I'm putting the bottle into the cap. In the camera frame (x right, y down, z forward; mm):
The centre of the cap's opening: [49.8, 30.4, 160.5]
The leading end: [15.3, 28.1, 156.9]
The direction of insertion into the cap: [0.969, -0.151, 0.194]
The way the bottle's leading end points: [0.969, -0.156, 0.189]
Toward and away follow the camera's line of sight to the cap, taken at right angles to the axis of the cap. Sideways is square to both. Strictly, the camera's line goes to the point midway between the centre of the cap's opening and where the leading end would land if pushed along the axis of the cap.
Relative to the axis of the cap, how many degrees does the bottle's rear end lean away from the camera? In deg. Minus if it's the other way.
0
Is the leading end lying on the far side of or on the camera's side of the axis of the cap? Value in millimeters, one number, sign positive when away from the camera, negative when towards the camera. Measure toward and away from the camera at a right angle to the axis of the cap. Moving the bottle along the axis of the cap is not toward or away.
1.3
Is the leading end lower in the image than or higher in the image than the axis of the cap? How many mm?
higher, 8.1 mm
